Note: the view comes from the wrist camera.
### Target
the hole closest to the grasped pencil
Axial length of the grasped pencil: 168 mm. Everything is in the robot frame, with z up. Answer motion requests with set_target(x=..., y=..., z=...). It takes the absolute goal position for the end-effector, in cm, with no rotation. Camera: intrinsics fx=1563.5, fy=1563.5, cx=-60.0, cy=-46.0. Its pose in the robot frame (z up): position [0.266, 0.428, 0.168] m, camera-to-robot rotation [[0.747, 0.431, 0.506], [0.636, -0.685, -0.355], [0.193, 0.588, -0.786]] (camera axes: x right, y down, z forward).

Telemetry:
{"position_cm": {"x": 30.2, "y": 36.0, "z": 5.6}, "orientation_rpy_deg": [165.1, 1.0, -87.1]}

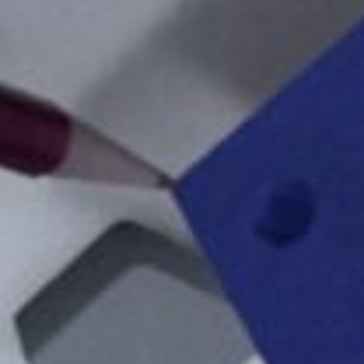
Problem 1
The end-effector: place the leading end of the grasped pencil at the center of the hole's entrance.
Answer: set_target(x=32.3, y=36.1, z=5.0)
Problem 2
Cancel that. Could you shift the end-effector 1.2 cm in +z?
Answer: set_target(x=30.2, y=36.0, z=6.8)
